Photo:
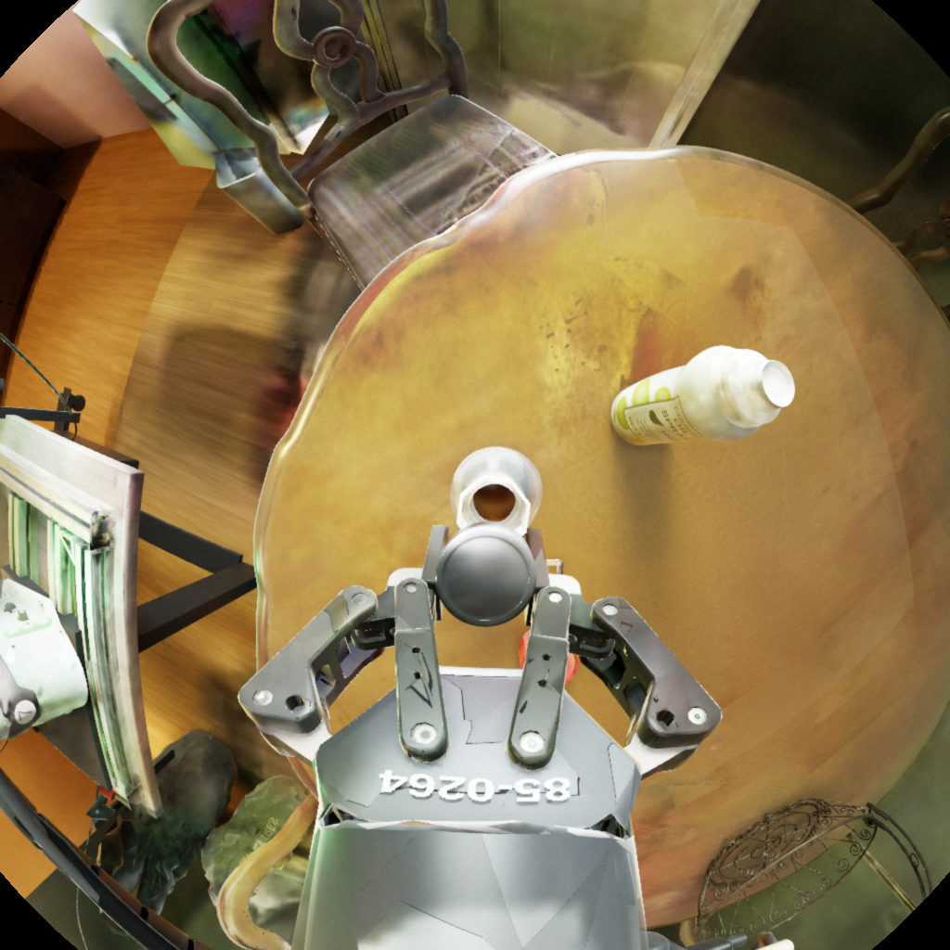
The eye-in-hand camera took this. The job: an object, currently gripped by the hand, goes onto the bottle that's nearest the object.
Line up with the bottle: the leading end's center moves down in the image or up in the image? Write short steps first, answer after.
Leading end at [486, 566], bottle at [493, 514]
Gap along the axis ≈ 9.8 mm
Pushed straight on, it lands at [487, 560]
Its miss has a component of 46.0 px down in the image
Scale that way ≈ 2.45 px/mm
Offset = 46.0 / 2.45 = 18.8 mm
Answer: Up
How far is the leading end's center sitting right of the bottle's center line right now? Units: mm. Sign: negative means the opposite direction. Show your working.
Leading end at [486, 566], bottle at [493, 514]
Gap along the axis ≈ 9.8 mm
Pushed straight on, it lands at [487, 560]
Its miss has a component of 5.8 px left
Scale that way ≈ 2.51 px/mm
Offset = 5.8 / 2.51 = 2.3 mm
Answer: -2.3
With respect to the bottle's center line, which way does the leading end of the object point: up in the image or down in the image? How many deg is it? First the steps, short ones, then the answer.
Leading end at [486, 566]
10 mm back along its center line: [486, 573]
If it were straight, that would be at [486, 573]
The difference has a component of 0.1 px down in the image
At about 2.66 px/mm, that's 0.1 / 2.66 = 0.0 mm
Its tail end leans asin(0.0 / 10) = 0° that way
Answer: 0°
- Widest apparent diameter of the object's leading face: 91 px
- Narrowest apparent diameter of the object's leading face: 88 px
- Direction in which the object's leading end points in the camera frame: [0.05, -0.05, 1.00]
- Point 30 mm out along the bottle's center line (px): [493, 527]
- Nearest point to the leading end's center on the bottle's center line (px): [493, 517]
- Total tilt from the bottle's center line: 0°
